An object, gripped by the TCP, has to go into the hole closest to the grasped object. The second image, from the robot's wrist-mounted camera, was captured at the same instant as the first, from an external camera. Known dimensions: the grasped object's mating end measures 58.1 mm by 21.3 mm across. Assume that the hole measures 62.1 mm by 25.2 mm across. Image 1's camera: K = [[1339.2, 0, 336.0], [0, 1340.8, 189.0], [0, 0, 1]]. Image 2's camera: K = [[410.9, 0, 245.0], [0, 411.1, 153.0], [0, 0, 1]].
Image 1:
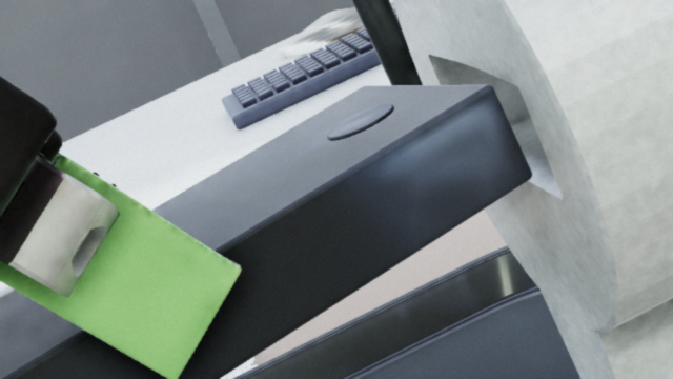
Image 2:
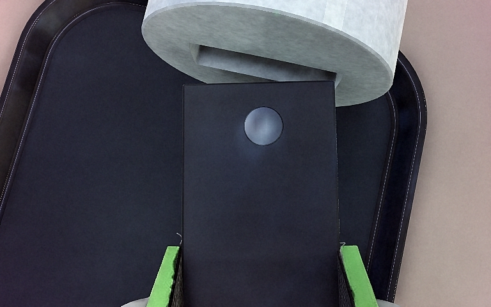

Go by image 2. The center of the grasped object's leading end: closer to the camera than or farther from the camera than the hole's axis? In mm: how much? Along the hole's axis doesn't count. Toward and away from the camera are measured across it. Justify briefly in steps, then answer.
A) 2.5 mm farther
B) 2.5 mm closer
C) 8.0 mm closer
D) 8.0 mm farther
Image 2: leading end at [258, 88], hole at [264, 68]
Image 1: leading end at [443, 126], hole at [488, 118]
Let g be the gap along the axis, d the offset away from image 2's camera, and s the offset to the right in image 2
s ≈ -0.6 mm
In image 2 it looks 8.1 mm out along the axis: 0.95 g + 0.33 d = 8.1
In image 1 it looks -2.6 mm across the axis (down is positive): 0.95 d + 0.32 s = -2.6
Solving: g = 9.4 mm, d = -2.5 mm
Final answer: B
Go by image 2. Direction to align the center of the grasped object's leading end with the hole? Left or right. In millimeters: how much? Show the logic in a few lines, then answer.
Leading end at [258, 88], hole at [264, 68]
Gap along the axis ≈ 9.5 mm
Pushed straight in, it lands at [263, 66]
Its miss has a component of 1.5 px left
Scale that way ≈ 2.44 px/mm
Offset = 1.5 / 2.44 = 0.6 mm
Final answer: 0.6 mm right
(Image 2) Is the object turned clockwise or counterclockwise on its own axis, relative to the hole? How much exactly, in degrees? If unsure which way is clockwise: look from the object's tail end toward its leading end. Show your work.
Across its leading end, its midline runs from [186, 90] to [330, 86]
Matched to the hole, that would run from [186, 89] to [330, 86]
So it's rolled about 1° counterclockwise
Final answer: 1 deg counterclockwise
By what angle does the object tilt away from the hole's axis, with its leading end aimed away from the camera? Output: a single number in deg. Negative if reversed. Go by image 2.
-1
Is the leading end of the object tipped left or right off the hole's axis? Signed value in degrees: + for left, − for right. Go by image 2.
13
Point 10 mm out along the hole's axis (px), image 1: [446, 139]
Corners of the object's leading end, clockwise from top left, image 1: [365, 84], [493, 82], [536, 177], [402, 162]
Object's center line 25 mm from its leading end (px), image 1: [348, 185]
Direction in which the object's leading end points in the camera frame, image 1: [0.81, -0.49, 0.32]
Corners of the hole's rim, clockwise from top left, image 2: [186, 41], [345, 73], [332, 92], [195, 63]
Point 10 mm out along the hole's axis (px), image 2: [259, 91]
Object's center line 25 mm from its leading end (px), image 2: [259, 149]
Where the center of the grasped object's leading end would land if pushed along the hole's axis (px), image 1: [483, 107]
